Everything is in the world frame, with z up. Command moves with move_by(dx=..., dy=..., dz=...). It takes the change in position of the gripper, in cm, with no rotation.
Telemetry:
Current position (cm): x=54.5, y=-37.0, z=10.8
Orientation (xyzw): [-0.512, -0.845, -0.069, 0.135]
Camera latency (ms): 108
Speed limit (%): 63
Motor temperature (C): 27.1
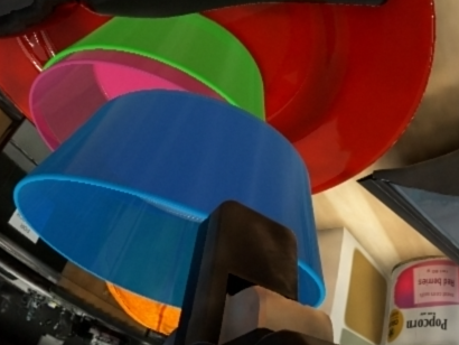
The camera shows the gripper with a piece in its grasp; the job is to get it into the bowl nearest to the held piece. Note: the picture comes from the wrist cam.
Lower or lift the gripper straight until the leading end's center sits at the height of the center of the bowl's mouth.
move_by(dx=0.0, dy=0.0, dz=-0.3)
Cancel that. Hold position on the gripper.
move_by(dx=0.0, dy=0.0, dz=0.0)
